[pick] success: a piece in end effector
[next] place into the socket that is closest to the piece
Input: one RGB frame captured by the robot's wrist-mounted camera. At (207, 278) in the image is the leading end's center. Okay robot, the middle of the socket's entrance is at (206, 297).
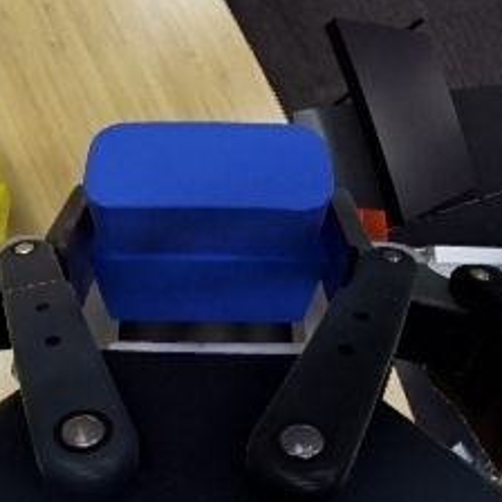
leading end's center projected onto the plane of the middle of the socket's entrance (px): (207, 288)
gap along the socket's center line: 6.2 mm
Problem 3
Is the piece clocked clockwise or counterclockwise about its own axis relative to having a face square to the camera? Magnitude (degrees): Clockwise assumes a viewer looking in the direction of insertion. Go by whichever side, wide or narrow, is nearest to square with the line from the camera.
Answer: 0 degrees
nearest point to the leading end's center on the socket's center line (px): (207, 288)
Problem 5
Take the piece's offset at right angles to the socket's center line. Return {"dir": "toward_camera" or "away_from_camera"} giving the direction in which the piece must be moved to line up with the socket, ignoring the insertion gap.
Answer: {"dir": "toward_camera"}
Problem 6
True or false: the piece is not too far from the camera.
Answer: False
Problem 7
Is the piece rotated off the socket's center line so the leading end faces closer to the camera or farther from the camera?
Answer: farther
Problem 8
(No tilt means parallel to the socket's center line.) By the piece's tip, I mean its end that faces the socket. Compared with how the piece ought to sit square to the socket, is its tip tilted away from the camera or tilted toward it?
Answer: Away from the camera
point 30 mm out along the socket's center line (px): (208, 245)
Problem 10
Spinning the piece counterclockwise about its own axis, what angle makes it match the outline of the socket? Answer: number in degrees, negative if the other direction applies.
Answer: 0
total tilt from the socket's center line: 3 degrees
